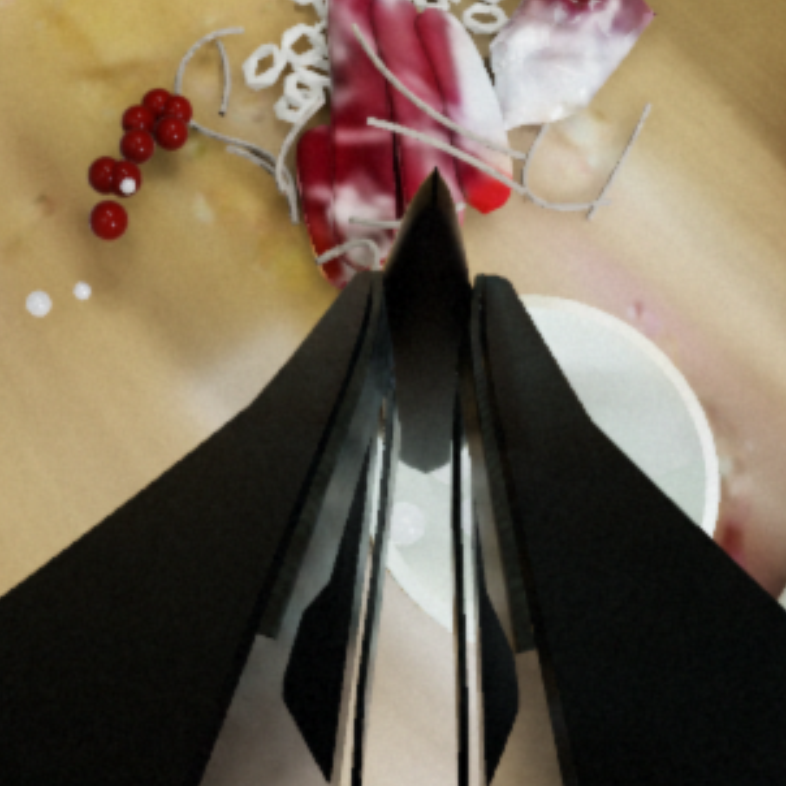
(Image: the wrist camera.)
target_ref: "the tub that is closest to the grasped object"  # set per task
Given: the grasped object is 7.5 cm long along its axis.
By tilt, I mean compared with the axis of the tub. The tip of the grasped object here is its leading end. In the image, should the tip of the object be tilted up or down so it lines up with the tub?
up
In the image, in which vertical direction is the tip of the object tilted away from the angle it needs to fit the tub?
Down
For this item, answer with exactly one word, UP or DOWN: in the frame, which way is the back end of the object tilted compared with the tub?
UP
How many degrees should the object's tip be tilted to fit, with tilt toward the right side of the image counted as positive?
-13°
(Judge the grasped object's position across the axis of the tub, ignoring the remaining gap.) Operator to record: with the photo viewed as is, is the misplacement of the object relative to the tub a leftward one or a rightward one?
Leftward
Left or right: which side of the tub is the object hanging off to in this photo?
left
